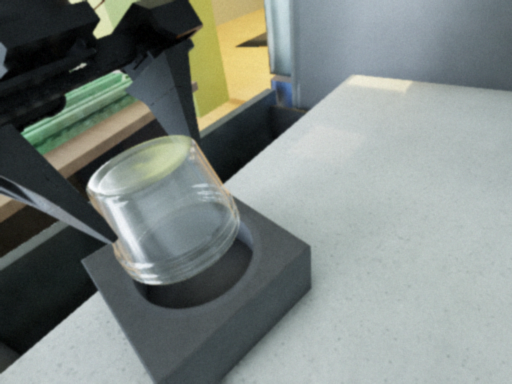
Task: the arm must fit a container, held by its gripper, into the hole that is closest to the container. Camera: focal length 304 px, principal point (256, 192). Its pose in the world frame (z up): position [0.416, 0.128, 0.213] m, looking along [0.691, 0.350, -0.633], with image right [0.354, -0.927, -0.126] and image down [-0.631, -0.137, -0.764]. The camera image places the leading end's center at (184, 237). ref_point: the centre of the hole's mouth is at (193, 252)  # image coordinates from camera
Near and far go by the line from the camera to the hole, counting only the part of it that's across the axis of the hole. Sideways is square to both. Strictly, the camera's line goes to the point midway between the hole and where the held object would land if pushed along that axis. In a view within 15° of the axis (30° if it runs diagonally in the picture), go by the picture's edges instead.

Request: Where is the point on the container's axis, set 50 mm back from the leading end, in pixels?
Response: (151, 179)
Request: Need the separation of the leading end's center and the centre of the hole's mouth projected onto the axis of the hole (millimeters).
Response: 8.4 mm
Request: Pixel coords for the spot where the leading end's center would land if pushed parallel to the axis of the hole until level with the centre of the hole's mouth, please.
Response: (187, 245)
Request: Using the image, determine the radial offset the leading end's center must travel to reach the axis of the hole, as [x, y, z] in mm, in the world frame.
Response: [-4.6, -7.6, 0.0]
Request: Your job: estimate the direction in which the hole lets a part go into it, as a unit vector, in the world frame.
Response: [0.00, 0.00, -1.00]
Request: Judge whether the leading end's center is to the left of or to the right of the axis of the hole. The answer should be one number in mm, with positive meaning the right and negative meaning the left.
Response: -1.8
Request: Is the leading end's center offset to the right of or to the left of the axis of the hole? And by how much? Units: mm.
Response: left, 1.8 mm
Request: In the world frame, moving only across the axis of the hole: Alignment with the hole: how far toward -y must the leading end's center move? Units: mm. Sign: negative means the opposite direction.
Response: +7.6
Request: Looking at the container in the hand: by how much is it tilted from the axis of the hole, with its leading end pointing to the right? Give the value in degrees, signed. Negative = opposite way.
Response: +6
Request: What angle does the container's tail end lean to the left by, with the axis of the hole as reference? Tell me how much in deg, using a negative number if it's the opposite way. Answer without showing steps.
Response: +6
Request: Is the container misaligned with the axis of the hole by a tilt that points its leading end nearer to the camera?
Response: yes
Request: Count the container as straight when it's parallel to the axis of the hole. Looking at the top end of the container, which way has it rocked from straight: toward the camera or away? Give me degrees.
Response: Away from the camera, 8°
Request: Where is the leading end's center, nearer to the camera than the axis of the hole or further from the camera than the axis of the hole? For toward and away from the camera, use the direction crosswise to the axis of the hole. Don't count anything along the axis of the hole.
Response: further
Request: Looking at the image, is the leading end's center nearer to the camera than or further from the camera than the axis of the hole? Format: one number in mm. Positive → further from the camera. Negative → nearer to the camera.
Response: +8.7
